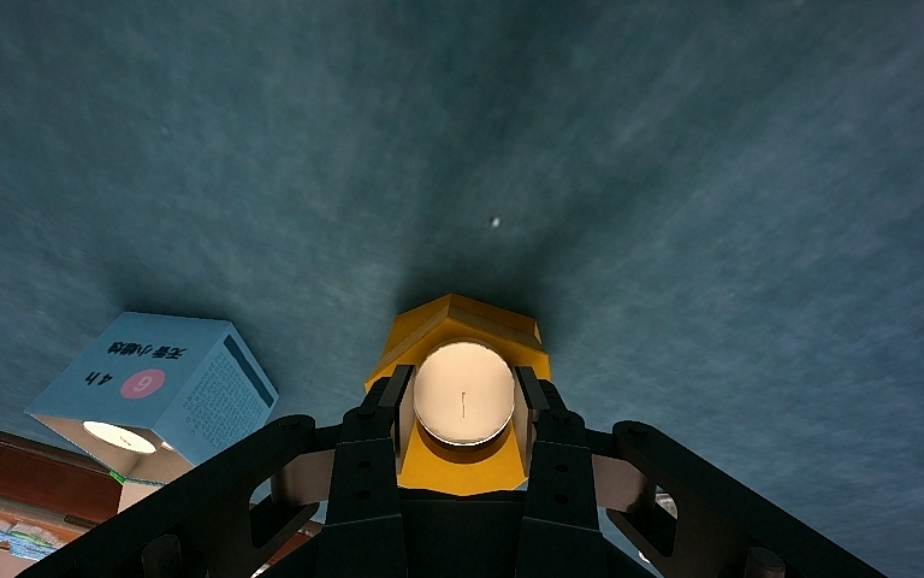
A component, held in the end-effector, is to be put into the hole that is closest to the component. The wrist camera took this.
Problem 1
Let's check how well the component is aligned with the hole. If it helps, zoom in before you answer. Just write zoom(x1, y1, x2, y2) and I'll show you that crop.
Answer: zoom(250, 220, 550, 520)
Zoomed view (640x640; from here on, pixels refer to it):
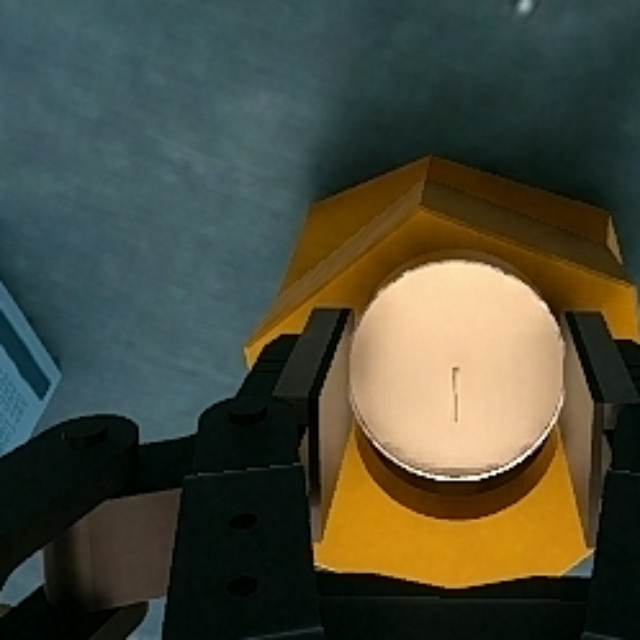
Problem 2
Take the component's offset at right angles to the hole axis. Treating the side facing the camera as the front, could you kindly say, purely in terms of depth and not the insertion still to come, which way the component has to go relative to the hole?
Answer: Toward the back
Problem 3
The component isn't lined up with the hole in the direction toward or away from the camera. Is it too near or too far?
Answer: Too near
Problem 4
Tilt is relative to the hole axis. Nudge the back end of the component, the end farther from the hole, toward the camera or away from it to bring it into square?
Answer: Away from it
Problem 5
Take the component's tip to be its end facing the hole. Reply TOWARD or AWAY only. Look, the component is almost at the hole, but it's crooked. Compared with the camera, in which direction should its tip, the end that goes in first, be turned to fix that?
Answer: TOWARD
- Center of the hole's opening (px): (457, 424)
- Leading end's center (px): (456, 348)
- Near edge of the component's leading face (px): (457, 248)
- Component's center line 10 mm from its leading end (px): (456, 363)
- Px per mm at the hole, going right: 5.1
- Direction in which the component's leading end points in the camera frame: [0.01, -0.02, 1.00]
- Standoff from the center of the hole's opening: 5 mm
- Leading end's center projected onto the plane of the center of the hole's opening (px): (456, 340)
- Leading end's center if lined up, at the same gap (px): (457, 435)
